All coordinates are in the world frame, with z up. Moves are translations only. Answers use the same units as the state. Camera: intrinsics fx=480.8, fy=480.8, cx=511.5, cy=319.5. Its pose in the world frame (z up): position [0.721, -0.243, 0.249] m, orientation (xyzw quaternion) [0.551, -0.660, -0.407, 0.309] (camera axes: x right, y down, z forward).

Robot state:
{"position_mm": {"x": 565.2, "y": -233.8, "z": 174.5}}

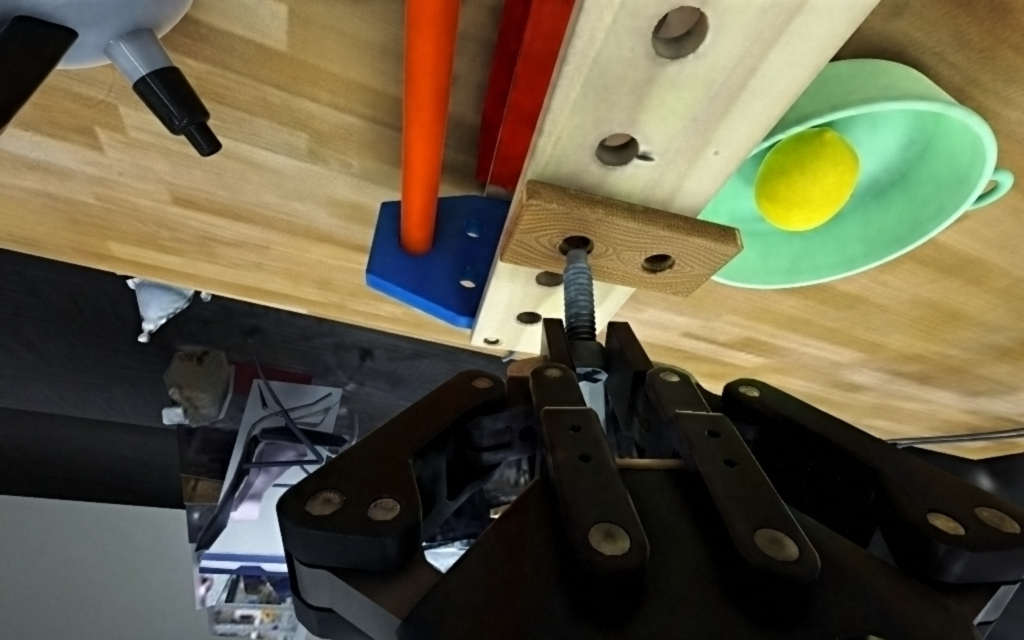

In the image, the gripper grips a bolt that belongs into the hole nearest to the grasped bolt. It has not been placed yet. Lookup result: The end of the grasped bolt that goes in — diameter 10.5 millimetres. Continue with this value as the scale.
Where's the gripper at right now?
{"x": 565.2, "y": -233.8, "z": 174.5}
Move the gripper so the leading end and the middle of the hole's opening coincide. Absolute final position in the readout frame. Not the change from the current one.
{"x": 567.5, "y": -233.8, "z": 172.5}
